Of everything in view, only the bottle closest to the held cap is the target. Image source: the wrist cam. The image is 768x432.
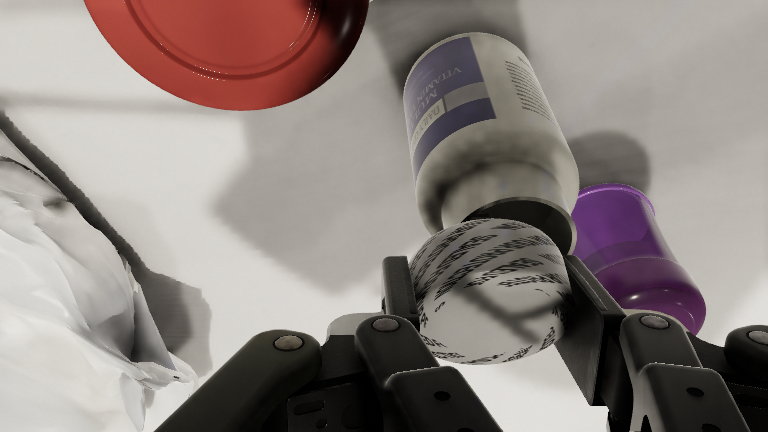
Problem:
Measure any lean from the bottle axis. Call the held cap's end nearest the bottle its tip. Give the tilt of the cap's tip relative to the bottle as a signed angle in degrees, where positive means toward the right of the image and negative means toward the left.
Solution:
+3°
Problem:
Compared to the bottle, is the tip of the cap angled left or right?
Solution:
Right.
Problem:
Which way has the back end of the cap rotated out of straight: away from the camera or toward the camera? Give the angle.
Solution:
Away from the camera, 5°
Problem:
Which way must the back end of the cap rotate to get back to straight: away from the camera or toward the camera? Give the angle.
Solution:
Toward the camera, 5°
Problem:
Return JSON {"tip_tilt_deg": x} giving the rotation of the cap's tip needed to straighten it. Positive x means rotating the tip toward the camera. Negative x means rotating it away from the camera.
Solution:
{"tip_tilt_deg": -5}
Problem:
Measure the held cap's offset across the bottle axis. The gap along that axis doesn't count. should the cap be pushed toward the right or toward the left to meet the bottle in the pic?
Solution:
toward the right
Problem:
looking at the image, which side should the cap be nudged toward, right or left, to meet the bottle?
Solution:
right
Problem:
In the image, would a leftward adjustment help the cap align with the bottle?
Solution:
No
